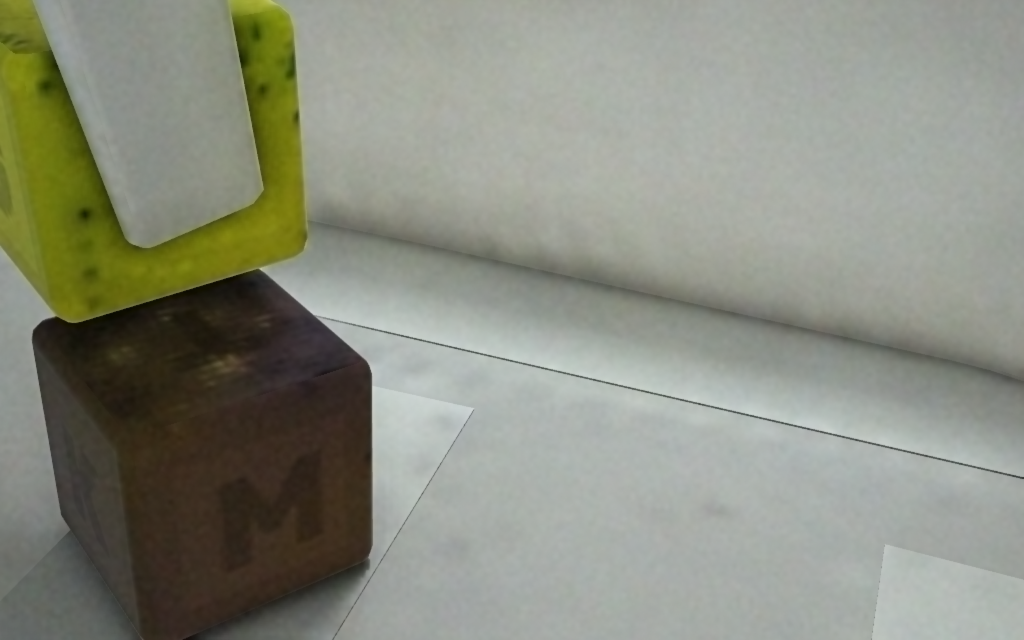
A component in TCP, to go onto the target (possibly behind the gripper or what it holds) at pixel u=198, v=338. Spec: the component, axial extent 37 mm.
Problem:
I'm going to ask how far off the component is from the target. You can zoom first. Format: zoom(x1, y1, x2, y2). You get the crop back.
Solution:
zoom(0, 0, 580, 580)
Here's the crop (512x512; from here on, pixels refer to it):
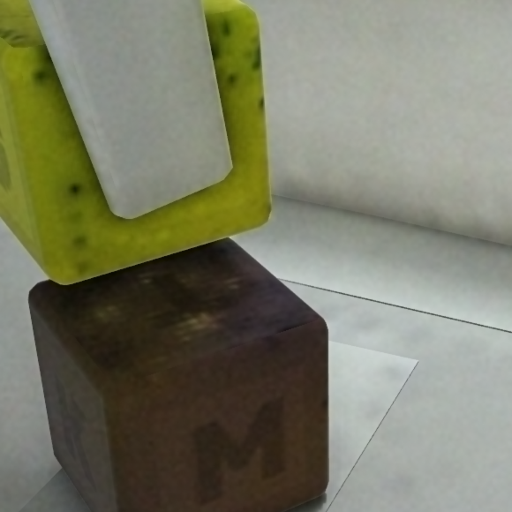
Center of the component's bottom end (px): (127, 214)
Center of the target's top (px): (175, 298)
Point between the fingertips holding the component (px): (122, 144)
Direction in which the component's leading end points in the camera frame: [-0.03, 0.85, 0.52]
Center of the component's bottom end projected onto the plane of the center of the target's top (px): (131, 256)
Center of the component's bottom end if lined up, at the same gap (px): (171, 254)
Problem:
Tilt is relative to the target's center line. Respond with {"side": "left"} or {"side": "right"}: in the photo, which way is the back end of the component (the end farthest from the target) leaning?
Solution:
{"side": "left"}
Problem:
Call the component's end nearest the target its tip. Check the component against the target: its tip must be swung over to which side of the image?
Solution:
Left
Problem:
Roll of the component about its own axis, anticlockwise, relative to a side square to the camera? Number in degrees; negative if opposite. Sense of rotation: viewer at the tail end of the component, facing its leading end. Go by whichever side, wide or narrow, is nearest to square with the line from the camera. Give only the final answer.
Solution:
+18.4
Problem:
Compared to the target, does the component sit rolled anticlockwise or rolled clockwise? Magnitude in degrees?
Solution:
Clockwise, 0.2°
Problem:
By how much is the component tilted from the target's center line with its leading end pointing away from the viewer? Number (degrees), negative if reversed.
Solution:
+1.1
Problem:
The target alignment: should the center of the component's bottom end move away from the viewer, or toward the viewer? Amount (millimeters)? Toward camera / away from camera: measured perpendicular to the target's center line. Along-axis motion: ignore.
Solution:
Toward, 15.2 mm
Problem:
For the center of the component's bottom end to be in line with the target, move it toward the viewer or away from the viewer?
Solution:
Toward
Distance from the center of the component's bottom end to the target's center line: 16.4 mm
